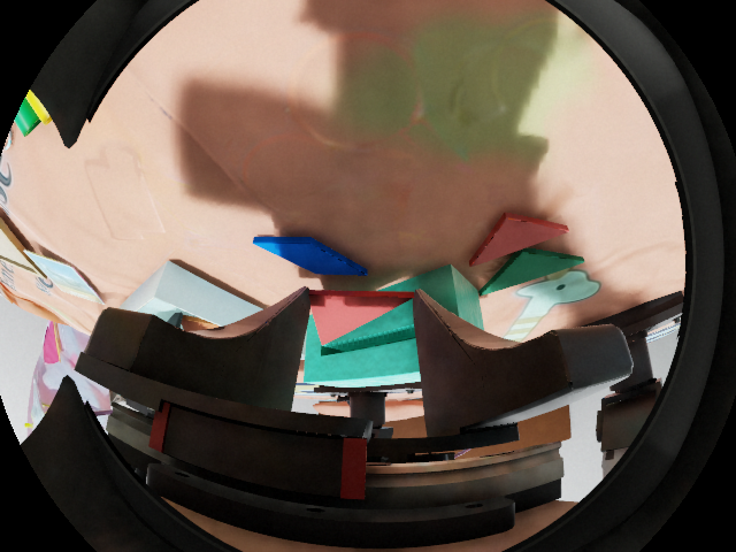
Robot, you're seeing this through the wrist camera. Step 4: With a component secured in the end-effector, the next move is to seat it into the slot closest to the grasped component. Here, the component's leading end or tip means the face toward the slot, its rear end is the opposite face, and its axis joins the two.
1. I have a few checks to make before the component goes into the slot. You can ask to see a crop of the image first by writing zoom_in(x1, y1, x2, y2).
zoom_in(260, 210, 460, 410)
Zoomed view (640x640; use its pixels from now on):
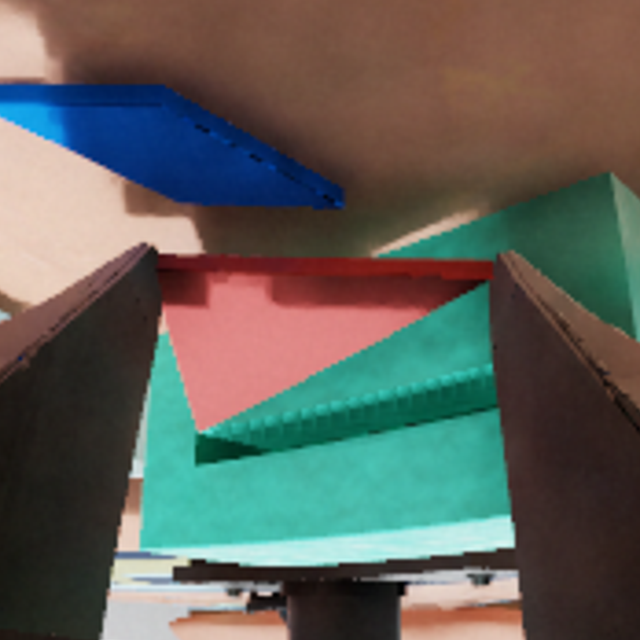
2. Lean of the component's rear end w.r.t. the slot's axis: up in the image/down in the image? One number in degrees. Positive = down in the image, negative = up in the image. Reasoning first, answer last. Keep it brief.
Leading end at (327, 360)
30 mm back along its center line: (210, 294)
If it were straight, that would be at (215, 319)
The difference has a component of 23.3 px up in the image
At about 5.49 px/mm, that's 23.3 / 5.49 = 4.2 mm
Its rear end leans asin(4.2 / 30) = 8° that way, so its leading end points down in the image
Answer: -8
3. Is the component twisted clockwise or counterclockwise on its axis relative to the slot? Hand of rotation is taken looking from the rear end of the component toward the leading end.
Counterclockwise
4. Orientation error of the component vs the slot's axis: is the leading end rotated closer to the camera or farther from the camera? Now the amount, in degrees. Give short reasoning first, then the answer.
Leading end at (327, 360)
30 mm back along its center line: (210, 294)
If it were straight, that would be at (215, 319)
The difference has a component of 16.4 px farther from the camera
At about 3.31 px/mm, that's 16.4 / 3.31 = 5.0 mm
Its rear end leans asin(5.0 / 30) = 10° that way, so its leading end points closer to the camera
Answer: 10 degrees closer
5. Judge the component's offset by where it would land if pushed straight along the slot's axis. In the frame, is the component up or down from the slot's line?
It's up from the line in the frame.
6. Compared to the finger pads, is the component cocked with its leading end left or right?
Right
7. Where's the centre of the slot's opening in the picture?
(333, 422)
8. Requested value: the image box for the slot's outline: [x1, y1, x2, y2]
[194, 357, 522, 466]
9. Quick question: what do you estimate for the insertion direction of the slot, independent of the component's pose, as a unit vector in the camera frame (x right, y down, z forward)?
[0.65, 0.36, 0.67]
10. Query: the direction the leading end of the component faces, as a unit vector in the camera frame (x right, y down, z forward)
[0.71, 0.49, 0.51]
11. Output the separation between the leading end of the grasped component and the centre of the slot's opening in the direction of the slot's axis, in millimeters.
8.0
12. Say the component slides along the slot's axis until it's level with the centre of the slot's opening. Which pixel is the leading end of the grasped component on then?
(352, 369)
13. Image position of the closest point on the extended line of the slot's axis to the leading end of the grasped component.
(307, 415)
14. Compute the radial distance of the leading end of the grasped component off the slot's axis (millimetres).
11.9
